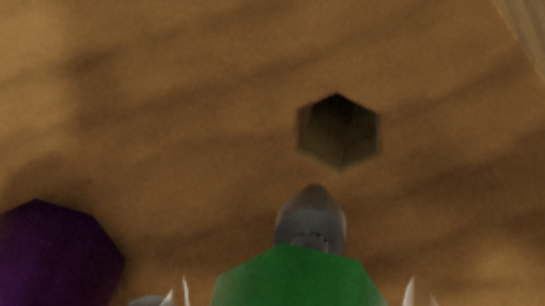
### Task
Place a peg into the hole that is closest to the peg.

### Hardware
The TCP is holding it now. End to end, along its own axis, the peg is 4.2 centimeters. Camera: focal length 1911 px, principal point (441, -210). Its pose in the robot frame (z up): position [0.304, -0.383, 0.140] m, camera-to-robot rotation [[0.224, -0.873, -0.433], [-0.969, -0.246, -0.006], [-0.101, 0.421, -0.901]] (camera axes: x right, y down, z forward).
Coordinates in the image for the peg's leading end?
(315, 193)
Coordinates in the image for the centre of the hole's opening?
(337, 133)
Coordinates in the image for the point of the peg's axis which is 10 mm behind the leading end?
(305, 272)
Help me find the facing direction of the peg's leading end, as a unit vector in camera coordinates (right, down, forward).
[0.00, -0.30, 0.95]
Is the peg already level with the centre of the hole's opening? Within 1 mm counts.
no
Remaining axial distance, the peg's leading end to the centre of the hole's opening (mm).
11.0 mm
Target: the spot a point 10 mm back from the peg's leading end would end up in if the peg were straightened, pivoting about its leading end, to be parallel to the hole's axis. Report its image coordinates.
(289, 290)
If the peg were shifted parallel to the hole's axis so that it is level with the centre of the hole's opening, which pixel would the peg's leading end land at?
(339, 101)
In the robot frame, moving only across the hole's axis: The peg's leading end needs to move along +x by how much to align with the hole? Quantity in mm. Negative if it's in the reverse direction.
-2.9
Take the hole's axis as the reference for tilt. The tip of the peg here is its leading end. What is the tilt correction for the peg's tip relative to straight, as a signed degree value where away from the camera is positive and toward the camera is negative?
-9°
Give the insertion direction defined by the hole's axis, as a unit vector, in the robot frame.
[0.00, 0.00, -1.00]
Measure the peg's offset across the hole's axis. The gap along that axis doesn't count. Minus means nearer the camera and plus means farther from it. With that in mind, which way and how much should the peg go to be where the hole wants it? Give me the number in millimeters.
+2.9 mm
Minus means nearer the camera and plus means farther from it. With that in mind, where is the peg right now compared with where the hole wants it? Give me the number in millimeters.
-2.9 mm
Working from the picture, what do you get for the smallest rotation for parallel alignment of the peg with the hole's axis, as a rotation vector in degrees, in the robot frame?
[-4, -9, 0]
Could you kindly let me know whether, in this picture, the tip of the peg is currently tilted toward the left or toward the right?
The tip is tilted toward the left.
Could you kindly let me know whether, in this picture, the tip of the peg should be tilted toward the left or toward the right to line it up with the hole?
The tip should be tilted toward the right.
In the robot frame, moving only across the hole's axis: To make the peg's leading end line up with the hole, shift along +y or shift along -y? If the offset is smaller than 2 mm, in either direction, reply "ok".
ok
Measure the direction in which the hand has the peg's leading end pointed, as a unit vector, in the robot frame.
[-0.15, 0.07, -0.99]
